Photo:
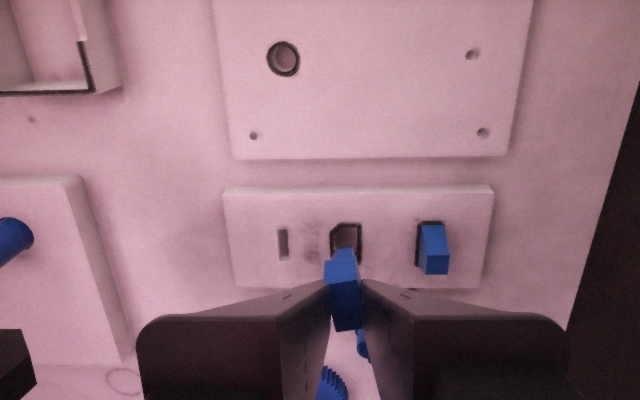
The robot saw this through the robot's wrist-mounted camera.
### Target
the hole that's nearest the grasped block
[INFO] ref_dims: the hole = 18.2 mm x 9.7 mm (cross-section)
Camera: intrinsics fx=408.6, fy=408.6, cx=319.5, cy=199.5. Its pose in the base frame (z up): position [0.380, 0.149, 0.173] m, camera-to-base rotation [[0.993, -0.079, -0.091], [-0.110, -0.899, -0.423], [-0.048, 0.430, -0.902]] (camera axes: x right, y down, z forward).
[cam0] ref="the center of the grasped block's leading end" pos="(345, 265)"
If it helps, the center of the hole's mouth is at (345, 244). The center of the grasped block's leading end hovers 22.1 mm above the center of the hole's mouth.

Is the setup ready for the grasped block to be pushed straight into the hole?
Not yet. Roll the grasped block 11° clockwise, as seen from its rear end. Shift the grasped block 3.8 mm away from the camera. Then slide it straight in.
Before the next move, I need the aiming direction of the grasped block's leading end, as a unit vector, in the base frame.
[0.00, -0.02, -1.00]
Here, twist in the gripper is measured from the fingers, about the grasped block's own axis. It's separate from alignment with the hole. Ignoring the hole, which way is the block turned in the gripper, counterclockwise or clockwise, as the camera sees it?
It's turned counterclockwise in the gripper.
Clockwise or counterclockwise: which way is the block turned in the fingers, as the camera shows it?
counterclockwise
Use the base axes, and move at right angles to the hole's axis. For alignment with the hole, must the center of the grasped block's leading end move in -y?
Yes
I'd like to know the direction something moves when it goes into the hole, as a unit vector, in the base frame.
[0.00, 0.00, -1.00]
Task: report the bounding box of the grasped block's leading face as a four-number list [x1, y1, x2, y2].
[332, 245, 360, 283]
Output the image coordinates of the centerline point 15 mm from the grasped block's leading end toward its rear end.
(345, 288)
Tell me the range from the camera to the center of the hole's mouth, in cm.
18.6 cm
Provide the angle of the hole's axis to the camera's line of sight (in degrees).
32
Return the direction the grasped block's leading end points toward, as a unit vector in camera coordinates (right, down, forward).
[0.05, -0.41, 0.91]
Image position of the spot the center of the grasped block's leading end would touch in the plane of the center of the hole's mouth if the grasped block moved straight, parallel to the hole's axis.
(345, 237)
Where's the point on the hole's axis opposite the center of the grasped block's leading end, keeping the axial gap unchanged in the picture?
(346, 273)
